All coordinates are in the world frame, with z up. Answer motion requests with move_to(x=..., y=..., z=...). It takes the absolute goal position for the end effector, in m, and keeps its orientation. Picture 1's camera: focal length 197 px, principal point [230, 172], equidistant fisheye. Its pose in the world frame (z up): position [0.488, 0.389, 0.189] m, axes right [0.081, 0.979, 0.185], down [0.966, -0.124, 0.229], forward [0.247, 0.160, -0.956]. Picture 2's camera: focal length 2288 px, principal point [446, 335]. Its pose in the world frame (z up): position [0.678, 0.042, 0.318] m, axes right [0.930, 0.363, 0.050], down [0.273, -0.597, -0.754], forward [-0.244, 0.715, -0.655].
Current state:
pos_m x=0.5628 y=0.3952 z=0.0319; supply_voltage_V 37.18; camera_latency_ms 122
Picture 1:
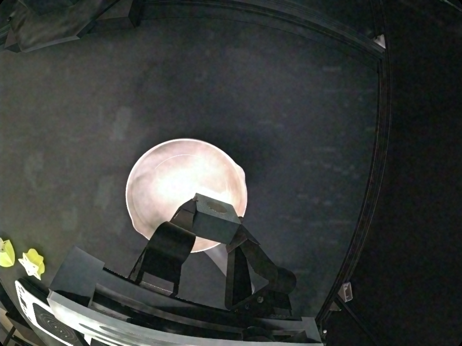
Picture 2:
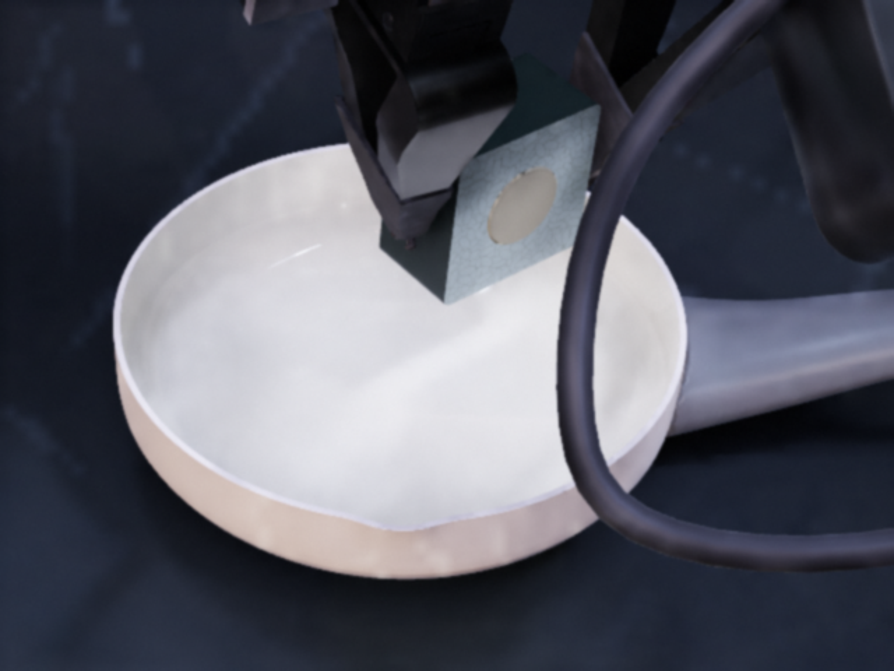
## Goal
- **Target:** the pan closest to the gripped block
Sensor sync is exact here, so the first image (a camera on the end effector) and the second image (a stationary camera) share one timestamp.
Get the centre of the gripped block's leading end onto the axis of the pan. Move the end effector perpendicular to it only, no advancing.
move_to(x=0.5535, y=0.3730, z=0.0319)
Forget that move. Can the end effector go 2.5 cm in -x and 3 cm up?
move_to(x=0.5378, y=0.3952, z=0.0619)
